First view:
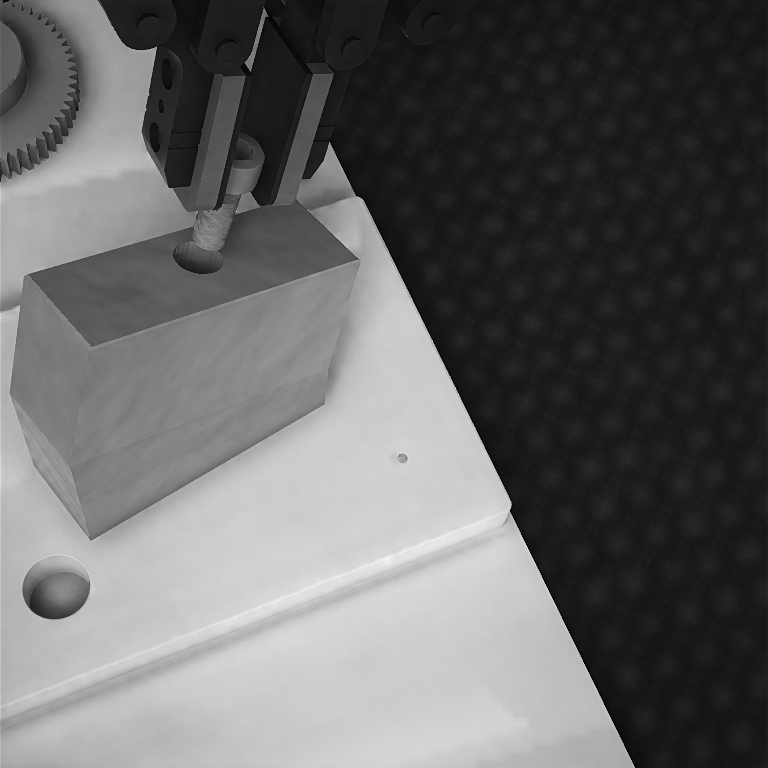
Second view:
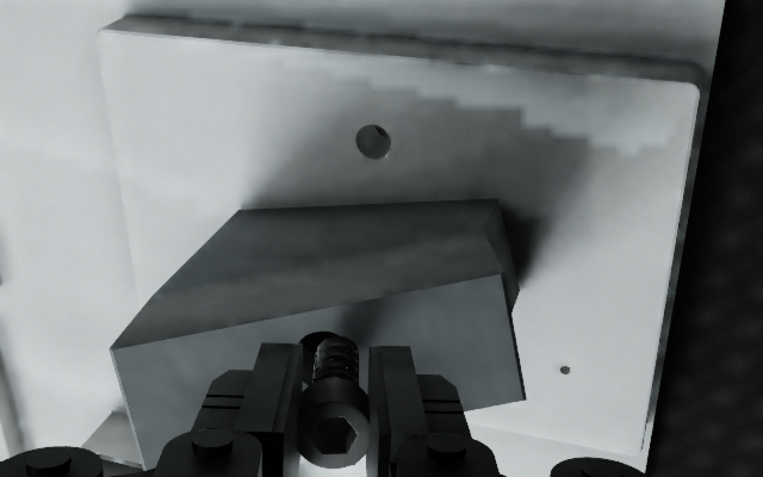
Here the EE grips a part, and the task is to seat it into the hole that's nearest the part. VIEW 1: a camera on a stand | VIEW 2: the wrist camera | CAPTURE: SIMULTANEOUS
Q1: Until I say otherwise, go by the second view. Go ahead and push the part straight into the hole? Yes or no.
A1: No. Swing the part's tail end 7 degrees towards the camera, pivoting on its leading end. Shift the part 3 mm left and 3 mm away from the camera. Then guide it straight in.
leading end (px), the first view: (207, 238)
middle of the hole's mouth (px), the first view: (198, 257)
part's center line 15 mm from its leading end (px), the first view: (223, 192)
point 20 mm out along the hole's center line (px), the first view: (213, 189)
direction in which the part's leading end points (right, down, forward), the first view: [-0.31, 0.63, 0.71]
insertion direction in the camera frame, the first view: [-0.24, 0.72, 0.65]
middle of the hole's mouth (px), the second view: (323, 360)
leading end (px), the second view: (337, 354)
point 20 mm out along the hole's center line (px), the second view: (316, 401)
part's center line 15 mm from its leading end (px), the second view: (335, 394)
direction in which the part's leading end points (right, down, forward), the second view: [-0.02, -0.35, 0.94]
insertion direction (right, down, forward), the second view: [-0.01, -0.23, 0.97]
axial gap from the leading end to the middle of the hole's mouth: 3 mm
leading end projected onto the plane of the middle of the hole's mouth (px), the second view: (337, 348)
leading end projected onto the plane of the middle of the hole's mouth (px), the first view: (205, 249)
